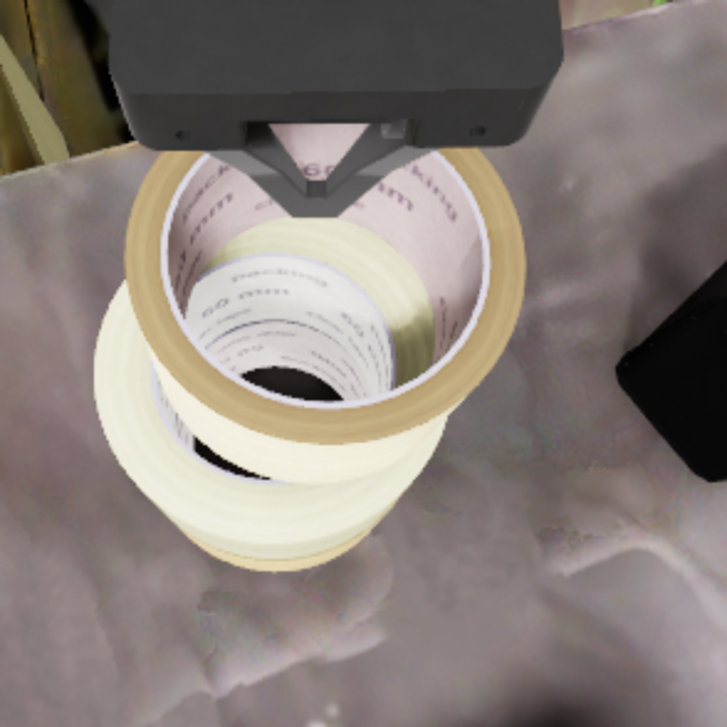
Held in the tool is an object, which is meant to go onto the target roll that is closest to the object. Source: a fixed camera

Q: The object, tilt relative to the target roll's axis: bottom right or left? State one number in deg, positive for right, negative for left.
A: -2
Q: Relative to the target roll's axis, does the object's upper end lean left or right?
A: right
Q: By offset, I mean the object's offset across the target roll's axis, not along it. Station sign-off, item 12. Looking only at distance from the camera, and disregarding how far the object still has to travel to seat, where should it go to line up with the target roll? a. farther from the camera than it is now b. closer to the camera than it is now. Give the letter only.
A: b
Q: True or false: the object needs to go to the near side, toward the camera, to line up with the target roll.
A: True
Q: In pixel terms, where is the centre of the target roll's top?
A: (272, 363)
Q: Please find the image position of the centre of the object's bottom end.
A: (310, 327)
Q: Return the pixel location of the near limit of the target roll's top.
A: (266, 544)
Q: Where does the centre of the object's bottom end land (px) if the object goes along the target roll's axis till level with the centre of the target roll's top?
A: (309, 338)
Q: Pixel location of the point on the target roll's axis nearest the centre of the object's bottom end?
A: (272, 354)
